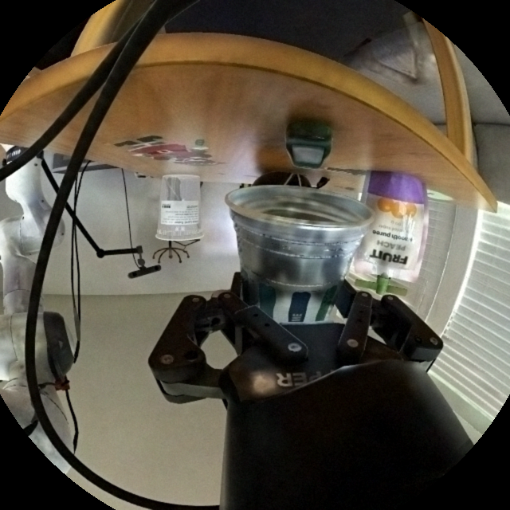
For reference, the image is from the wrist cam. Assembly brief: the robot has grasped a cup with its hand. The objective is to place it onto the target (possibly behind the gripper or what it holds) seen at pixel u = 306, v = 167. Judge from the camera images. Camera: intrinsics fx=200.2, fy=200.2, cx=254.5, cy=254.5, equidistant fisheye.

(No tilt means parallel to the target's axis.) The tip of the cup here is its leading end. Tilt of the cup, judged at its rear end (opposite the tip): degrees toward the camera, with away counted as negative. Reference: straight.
-12.9°

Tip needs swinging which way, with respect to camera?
Away from the camera.

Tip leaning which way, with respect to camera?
Toward the camera.

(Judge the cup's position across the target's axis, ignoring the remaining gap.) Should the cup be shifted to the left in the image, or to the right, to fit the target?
It should be shifted to the right.

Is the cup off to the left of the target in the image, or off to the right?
It's off to the left.

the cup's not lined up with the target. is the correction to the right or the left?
to the right
